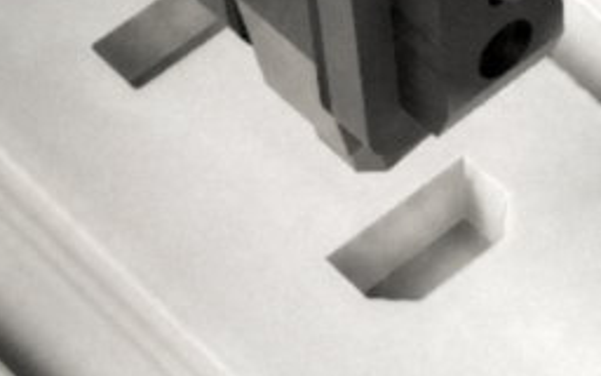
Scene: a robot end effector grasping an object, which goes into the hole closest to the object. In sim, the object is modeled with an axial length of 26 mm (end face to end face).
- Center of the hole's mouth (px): (428, 235)
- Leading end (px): (407, 106)
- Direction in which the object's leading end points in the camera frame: [0.11, 0.49, 0.86]
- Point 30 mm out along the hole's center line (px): (423, 59)
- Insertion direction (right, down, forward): [-0.04, 0.55, 0.84]
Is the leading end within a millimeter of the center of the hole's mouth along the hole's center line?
No
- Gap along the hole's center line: 23.5 mm
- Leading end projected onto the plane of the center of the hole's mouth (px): (412, 243)
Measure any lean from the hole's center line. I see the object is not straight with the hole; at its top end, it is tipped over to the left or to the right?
It is tipped to the left.
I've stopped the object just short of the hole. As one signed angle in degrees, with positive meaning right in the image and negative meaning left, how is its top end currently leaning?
-9°
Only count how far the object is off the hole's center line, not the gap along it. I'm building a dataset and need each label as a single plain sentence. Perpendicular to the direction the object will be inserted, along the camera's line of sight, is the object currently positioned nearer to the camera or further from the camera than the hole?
It is positioned nearer to the camera.
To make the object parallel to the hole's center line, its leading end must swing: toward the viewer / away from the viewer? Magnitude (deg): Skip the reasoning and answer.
Toward, 3°
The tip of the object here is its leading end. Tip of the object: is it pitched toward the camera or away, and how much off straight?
Away, 3°
